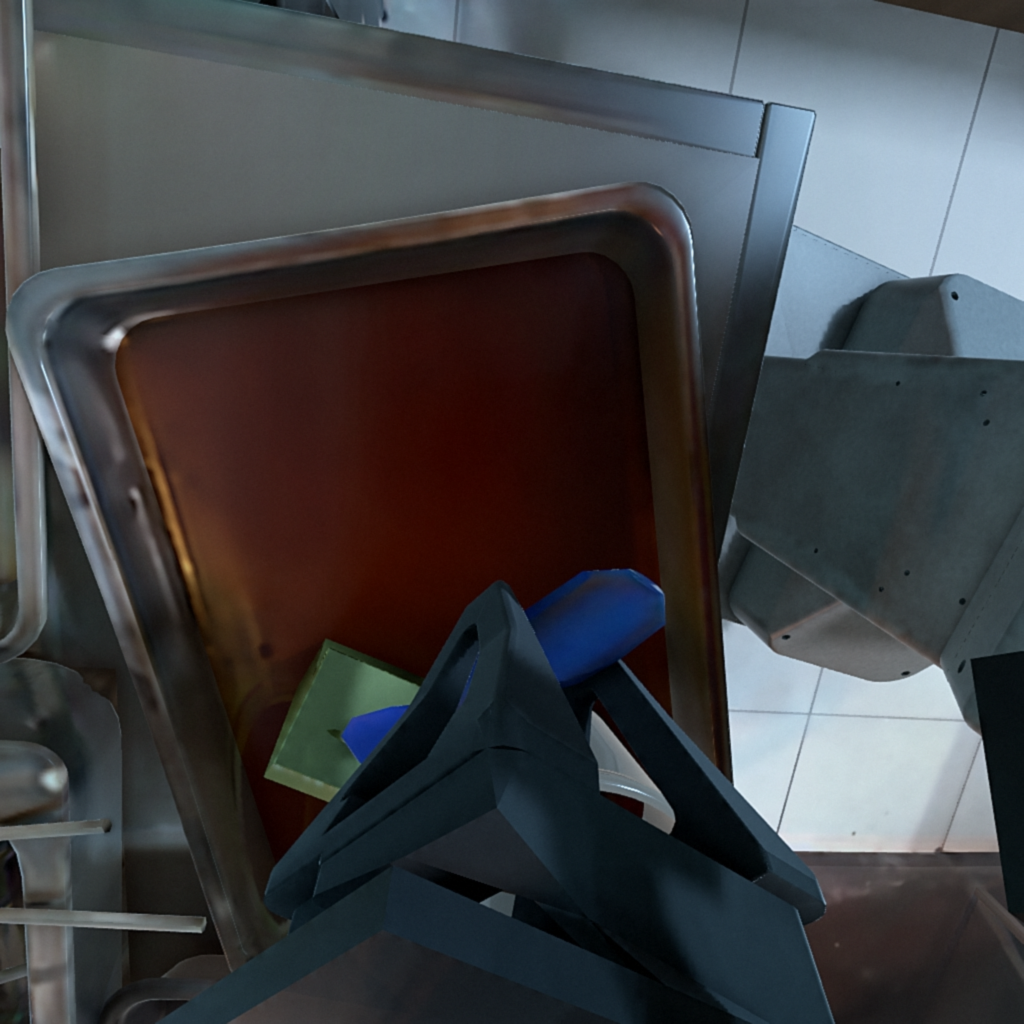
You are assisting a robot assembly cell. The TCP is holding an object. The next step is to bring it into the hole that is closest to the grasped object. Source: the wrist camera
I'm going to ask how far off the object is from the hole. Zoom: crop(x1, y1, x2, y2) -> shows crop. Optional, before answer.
crop(80, 484, 620, 1024)
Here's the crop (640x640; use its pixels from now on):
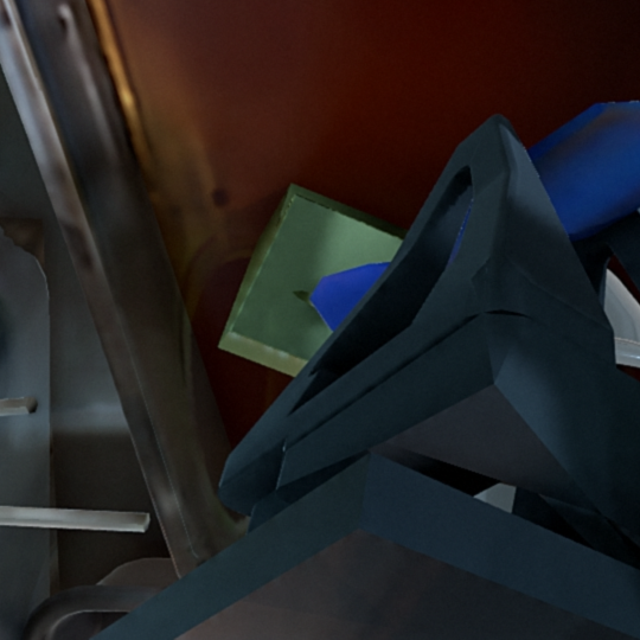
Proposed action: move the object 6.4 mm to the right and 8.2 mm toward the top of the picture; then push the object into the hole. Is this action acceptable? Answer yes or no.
No. Tilt the object's tail end 18.6° to the left and 12.4° toward the bottom of the picture, pivoting on its leading end. Then make that move, and slide it straight in.
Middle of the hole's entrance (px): [346, 311]
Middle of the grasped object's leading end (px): [339, 328]
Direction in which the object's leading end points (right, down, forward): [-0.65, 0.53, 0.55]
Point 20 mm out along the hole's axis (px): [360, 302]
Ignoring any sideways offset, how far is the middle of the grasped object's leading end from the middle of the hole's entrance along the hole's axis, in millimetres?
Hard to tell from nearly end-on: roughly 11 to 38 mm. A side view would help.
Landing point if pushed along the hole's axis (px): [322, 338]
